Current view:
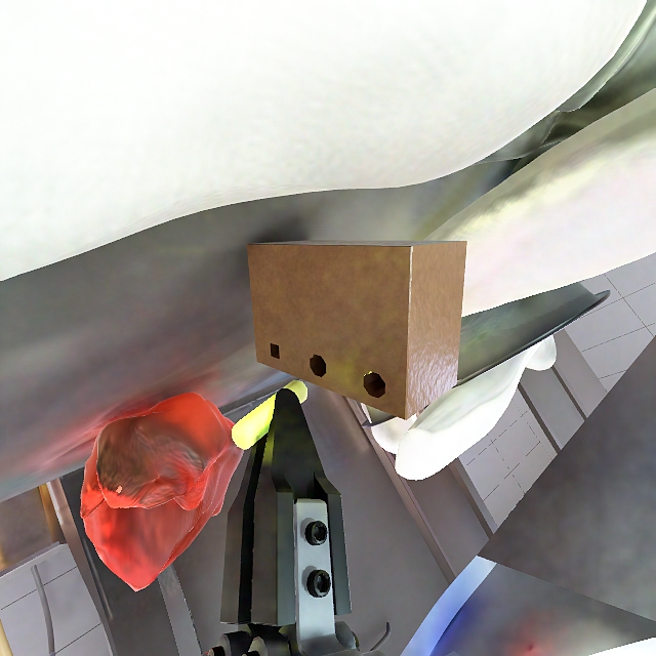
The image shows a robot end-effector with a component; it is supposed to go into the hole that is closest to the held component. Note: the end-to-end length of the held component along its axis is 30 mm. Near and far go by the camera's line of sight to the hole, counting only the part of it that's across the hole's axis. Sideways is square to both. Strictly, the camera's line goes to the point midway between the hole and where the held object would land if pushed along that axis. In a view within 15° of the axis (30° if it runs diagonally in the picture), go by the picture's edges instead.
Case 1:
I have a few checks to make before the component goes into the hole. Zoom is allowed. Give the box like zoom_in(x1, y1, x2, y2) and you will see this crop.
zoom_in(200, 290, 350, 440)
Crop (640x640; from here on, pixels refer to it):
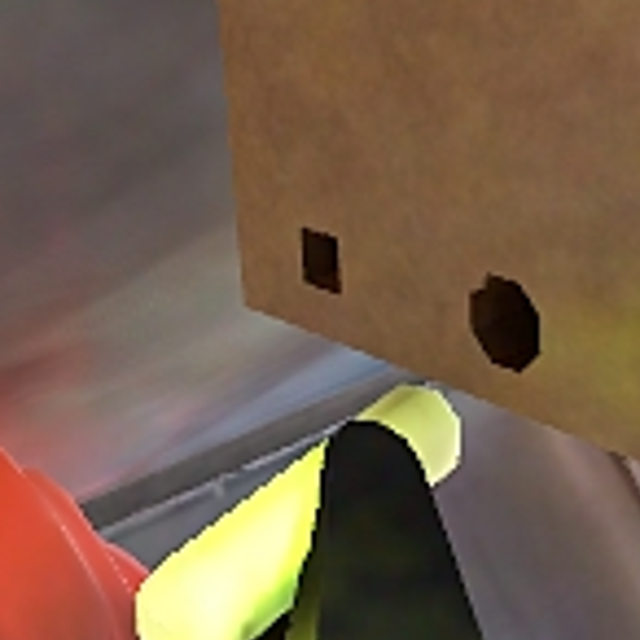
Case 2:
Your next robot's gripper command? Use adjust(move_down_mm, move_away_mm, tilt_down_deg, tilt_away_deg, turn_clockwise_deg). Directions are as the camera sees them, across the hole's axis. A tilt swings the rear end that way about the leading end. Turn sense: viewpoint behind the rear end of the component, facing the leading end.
adjust(-5.3, -0.2, -11, 5, 0)
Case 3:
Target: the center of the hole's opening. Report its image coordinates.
[504, 323]
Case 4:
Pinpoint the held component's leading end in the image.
[430, 420]
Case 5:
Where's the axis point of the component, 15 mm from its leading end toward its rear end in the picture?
[310, 516]
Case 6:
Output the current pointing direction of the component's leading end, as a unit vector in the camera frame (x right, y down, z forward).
[0.56, -0.36, 0.75]
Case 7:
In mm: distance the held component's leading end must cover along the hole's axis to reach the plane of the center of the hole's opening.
11.4 mm
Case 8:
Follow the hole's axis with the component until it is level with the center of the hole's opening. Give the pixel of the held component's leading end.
[525, 378]
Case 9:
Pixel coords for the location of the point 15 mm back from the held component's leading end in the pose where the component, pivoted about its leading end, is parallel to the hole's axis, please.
[285, 484]
